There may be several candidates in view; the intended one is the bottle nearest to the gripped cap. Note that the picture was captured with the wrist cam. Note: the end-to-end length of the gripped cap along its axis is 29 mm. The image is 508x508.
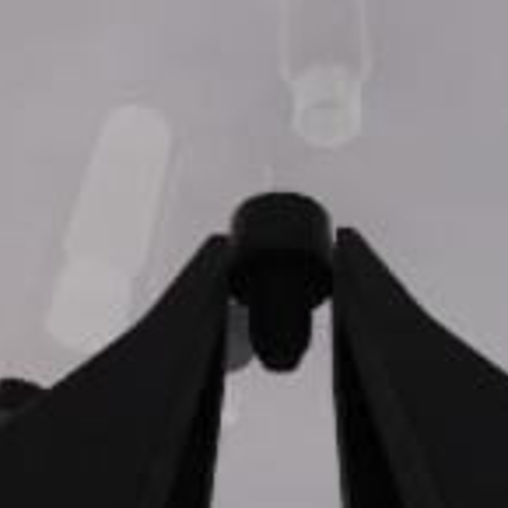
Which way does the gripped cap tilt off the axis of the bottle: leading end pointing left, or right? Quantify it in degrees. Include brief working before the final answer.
Leading end at (280, 228)
20 mm back along its center line: (278, 316)
If it were straight, that would be at (276, 320)
The difference has a component of 2.1 px right
At about 6.35 px/mm, that's 2.1 / 6.35 = 0.3 mm
Its back end leans asin(0.3 / 20) = 1° that way, so its leading end points left
=> Left, 1°
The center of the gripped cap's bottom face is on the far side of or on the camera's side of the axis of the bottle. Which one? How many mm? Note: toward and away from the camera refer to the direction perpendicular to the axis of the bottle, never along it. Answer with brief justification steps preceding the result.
Leading end at (280, 228), bottle at (327, 121)
Gap along the axis ≈ 21.6 mm
Pushed straight on, it lands at (283, 148)
Its miss has a component of 27.3 px away from the camera
Scale that way ≈ 3.81 px/mm
Offset = 27.3 / 3.81 = 7.2 mm
=> Far side, 7.2 mm
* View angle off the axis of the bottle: 40°
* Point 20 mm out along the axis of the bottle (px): (330, 194)
